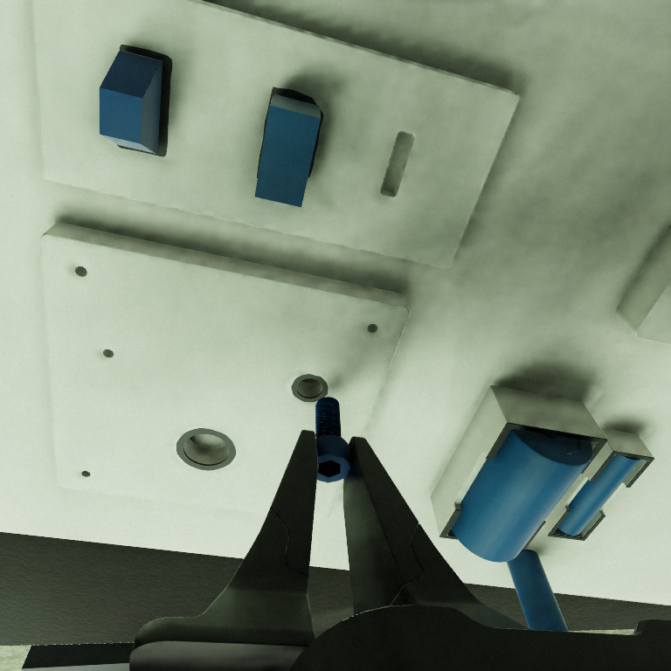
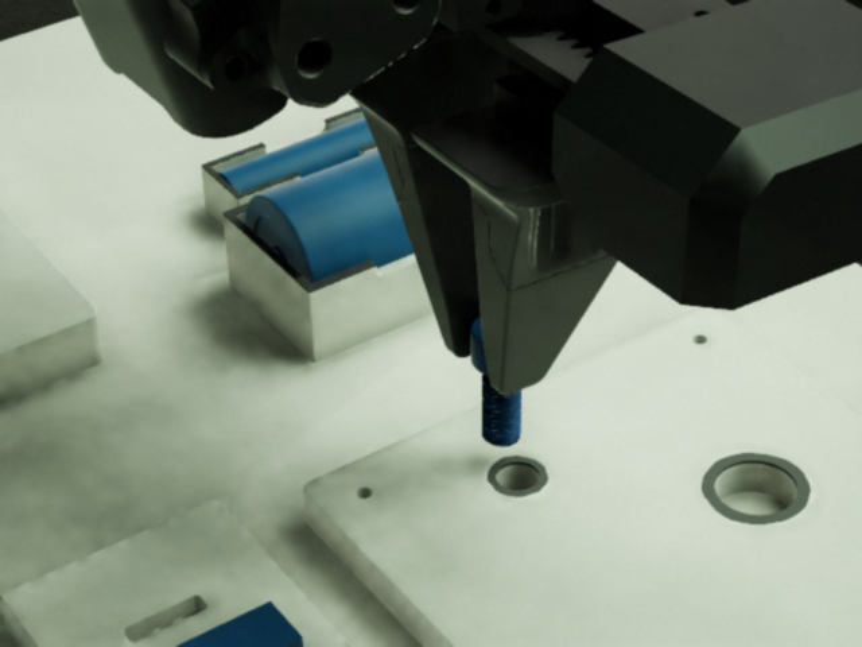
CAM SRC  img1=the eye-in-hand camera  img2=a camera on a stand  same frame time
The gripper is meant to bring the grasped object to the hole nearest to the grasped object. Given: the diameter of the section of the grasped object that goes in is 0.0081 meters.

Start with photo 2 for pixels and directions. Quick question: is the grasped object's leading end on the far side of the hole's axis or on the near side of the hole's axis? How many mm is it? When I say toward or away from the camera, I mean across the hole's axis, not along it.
Far side, 5 mm
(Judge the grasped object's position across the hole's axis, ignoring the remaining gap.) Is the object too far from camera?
Yes
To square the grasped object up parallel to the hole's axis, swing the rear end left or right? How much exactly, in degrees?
Left, 0.6°
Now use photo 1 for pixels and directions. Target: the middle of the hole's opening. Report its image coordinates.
(309, 388)
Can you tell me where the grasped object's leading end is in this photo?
(327, 404)
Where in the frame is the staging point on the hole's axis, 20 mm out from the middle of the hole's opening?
(309, 429)
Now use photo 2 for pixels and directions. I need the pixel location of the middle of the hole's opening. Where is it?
(517, 476)
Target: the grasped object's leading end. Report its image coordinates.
(501, 435)
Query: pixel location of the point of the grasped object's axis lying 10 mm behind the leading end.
(501, 398)
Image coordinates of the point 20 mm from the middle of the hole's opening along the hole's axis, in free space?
(517, 401)
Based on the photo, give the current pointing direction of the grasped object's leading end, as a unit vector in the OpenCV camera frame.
[0.01, 0.80, 0.59]
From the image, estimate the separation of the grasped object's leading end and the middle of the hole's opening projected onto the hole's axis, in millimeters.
7 mm
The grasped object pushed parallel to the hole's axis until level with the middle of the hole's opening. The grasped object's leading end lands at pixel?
(501, 459)
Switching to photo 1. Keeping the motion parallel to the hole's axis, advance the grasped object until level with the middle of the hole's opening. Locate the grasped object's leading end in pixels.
(326, 392)
